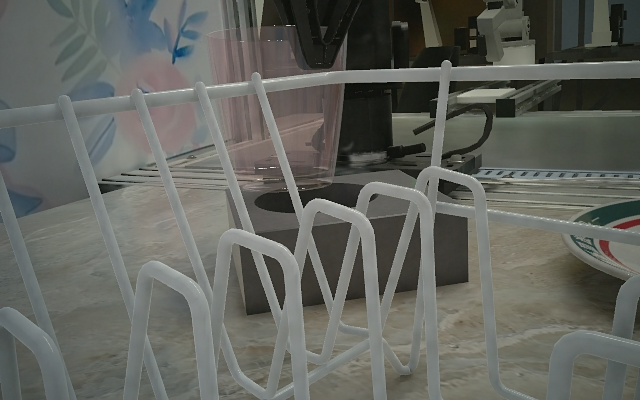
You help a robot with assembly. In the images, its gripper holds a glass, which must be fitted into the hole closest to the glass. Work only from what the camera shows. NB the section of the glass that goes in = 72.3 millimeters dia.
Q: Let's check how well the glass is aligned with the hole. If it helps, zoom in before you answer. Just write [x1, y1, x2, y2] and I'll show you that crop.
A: [140, 0, 480, 340]
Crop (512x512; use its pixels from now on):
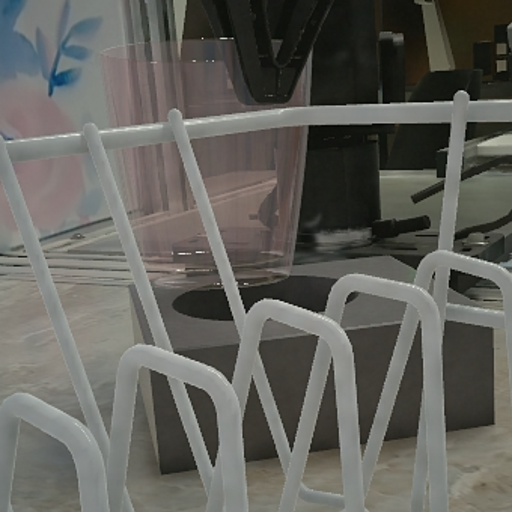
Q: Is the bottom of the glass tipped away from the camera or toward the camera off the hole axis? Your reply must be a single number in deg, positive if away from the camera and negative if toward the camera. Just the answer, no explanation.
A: -5
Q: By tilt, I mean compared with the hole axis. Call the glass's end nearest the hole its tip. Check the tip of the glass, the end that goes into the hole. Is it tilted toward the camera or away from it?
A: Toward the camera
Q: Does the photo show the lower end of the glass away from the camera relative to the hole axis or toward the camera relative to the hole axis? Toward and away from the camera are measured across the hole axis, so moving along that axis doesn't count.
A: away
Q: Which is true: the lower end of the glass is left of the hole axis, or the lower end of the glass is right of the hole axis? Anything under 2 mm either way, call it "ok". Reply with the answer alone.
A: left
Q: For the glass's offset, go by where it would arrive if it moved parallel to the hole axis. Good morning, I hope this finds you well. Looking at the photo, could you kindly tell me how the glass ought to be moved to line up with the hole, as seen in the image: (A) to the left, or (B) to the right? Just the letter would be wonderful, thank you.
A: B
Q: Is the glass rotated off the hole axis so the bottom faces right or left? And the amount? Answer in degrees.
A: left, 2°
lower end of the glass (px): x=216, y=279
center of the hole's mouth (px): x=265, y=296
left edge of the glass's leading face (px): x=141, y=282
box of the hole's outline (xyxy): [172, 275, 359, 321]
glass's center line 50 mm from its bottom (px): x=210, y=156
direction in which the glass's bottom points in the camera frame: [0.04, 0.99, 0.16]
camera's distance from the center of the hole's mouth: 37.3 cm
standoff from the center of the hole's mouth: 4.5 mm
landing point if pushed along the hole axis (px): x=217, y=290
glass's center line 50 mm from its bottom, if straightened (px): x=205, y=156
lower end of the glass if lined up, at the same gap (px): x=264, y=285
